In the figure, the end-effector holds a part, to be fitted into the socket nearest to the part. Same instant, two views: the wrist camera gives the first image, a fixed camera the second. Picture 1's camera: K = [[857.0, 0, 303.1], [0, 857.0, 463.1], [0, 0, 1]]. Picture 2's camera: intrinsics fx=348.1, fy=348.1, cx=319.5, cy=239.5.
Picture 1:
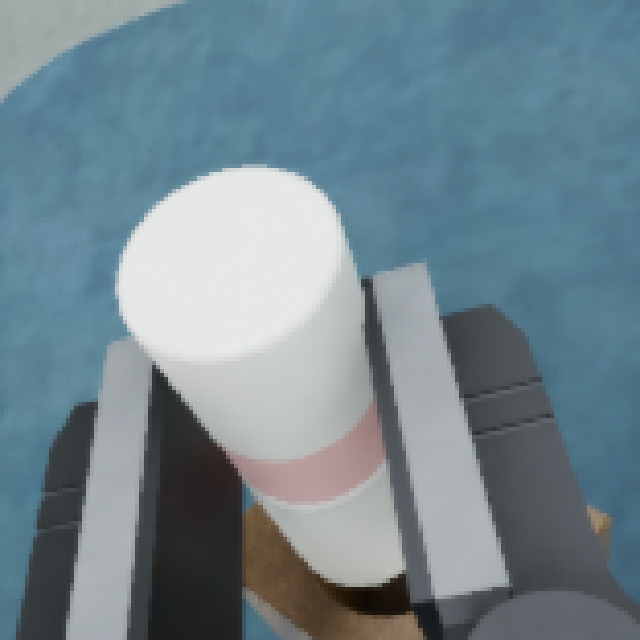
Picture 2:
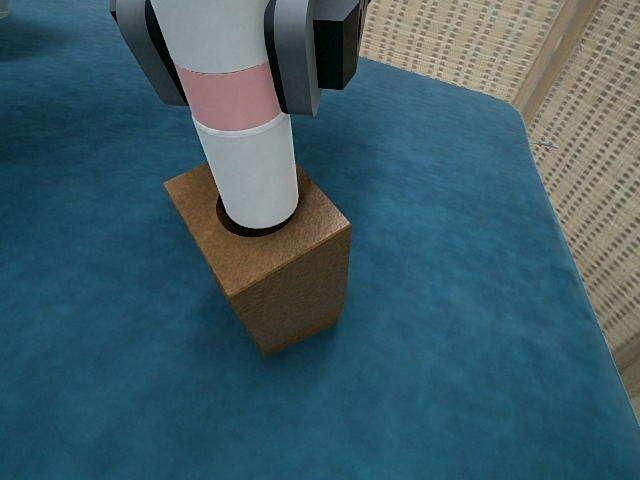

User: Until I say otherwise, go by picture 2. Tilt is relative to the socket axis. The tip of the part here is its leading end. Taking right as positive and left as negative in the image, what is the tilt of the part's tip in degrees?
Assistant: -2°
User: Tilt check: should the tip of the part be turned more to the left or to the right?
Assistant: right
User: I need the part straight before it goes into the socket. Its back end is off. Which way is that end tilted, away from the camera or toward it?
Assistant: Away from the camera.
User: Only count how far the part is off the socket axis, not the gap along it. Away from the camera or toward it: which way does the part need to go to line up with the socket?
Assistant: away
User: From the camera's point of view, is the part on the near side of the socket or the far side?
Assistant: The near side.
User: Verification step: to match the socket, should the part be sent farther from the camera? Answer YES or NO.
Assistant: YES
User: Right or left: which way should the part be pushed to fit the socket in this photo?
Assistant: It should be pushed to the left.
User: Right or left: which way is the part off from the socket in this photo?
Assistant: It's off to the right.
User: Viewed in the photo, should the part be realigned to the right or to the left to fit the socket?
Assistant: Left
